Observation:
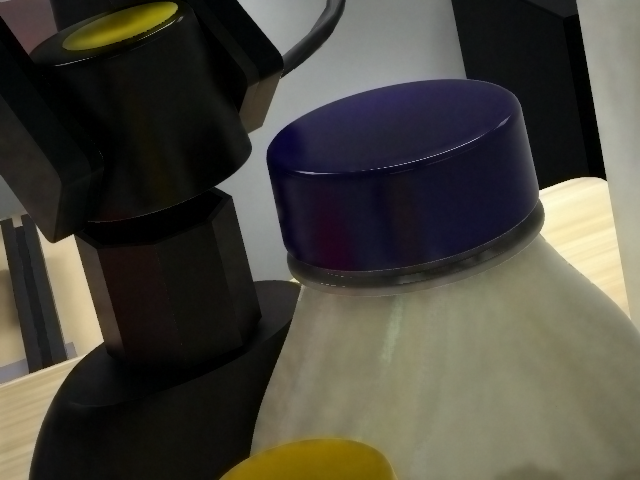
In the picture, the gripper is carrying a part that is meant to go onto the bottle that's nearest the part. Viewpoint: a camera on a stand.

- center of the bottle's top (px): (152, 214)
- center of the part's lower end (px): (160, 178)
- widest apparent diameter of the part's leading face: 195 px
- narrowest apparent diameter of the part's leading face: 60 px
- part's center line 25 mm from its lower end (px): (108, 38)
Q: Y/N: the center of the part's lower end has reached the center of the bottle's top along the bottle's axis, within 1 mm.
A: no
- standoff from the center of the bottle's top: 4.7 mm
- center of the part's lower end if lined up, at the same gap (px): (145, 188)
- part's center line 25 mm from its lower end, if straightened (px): (122, 34)
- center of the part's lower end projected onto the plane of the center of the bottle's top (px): (167, 204)
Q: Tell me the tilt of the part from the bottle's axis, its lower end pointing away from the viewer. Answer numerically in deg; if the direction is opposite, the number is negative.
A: -1.4
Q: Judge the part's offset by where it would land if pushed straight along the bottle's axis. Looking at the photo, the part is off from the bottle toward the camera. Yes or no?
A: No
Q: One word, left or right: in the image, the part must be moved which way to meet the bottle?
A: left
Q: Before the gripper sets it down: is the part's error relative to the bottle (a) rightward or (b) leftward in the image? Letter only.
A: a
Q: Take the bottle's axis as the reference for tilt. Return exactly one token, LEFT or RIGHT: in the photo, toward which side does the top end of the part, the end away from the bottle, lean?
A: LEFT
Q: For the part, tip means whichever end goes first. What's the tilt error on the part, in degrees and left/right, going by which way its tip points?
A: 5.1° right
